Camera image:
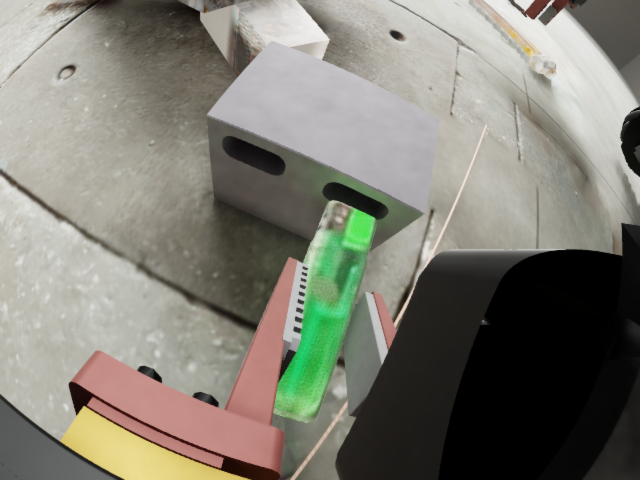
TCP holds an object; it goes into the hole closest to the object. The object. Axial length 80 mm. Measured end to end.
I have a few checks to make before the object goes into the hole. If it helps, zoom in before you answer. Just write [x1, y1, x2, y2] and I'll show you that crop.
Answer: [150, 80, 480, 410]
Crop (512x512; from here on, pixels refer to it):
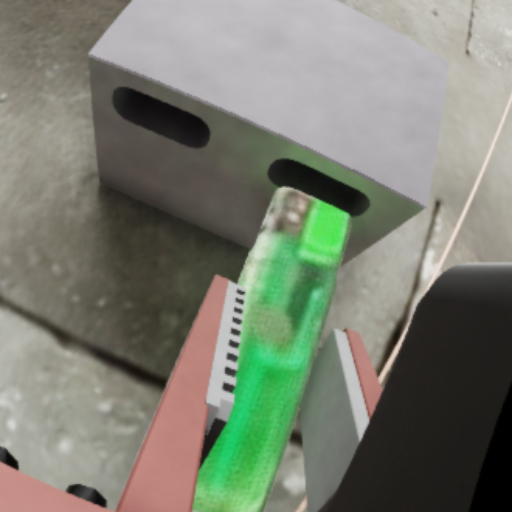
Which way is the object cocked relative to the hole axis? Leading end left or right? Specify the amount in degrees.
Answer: Left, 1°
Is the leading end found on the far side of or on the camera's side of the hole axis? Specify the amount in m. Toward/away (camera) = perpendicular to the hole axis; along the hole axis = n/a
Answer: Far side, 0.0094 m
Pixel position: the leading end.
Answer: (313, 208)
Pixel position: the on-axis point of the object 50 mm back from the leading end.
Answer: (250, 394)
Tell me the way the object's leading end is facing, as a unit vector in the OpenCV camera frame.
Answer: [0.32, -0.87, 0.38]
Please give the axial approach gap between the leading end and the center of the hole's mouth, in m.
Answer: 0.0002 m
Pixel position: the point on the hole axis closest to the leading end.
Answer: (318, 190)
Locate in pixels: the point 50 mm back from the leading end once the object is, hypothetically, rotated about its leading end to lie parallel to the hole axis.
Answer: (248, 393)
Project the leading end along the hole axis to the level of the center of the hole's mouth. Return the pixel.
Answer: (313, 207)
